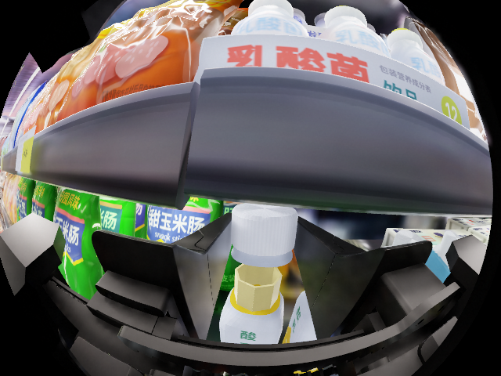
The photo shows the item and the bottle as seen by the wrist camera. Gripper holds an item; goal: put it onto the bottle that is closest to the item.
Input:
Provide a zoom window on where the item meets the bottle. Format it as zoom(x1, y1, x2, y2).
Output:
zoom(220, 190, 360, 330)
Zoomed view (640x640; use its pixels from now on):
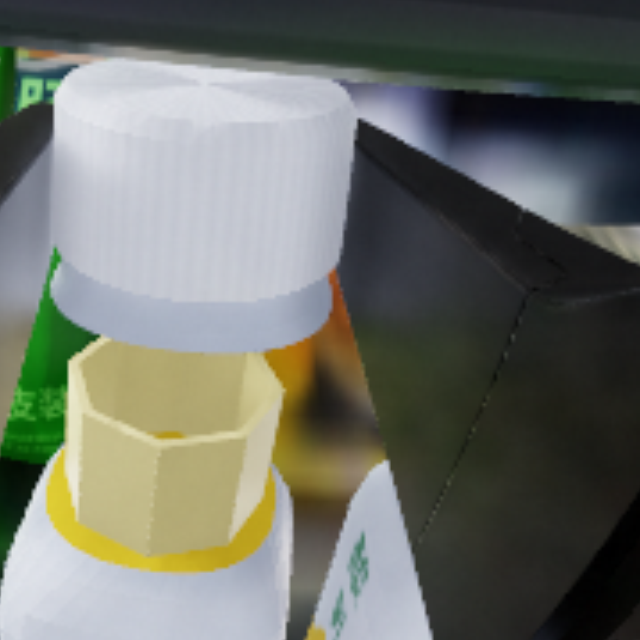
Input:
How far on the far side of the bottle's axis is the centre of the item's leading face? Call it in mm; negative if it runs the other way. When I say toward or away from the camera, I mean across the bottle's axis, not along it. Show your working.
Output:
Leading end at x=193, y=280, bottle at x=175, y=377
Gap along the axis ≈ 18.8 mm
Pushed straight on, it lands at x=181, y=392
Its miss has a component of 14.0 px towards the camera
Scale that way ≈ 4.19 px/mm
Offset = 14.0 / 4.19 = 3.3 mm
Answer: -3.3
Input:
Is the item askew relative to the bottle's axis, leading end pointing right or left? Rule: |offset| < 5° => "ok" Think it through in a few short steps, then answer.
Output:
Leading end at x=193, y=280
20 mm back along its center line: x=204, y=134
If it were straight, that would be at x=207, y=138
The difference has a component of 3.9 px left
At about 8.18 px/mm, that's 3.9 / 8.18 = 0.5 mm
Its rear end leans asin(0.5 / 20) = 1° that way, so its leading end points right
Answer: ok
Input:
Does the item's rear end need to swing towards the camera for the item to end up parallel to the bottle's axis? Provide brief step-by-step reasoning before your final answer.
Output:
Leading end at x=193, y=280
20 mm back along its center line: x=204, y=134
If it were straight, that would be at x=207, y=138
The difference has a component of 4.0 px away from the camera
At about 2.86 px/mm, that's 4.0 / 2.86 = 1.4 mm
Its rear end leans asin(1.4 / 20) = 4° that way, so its leading end points towards the camera
Answer: Yes
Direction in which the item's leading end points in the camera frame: [-0.05, 0.99, 0.11]
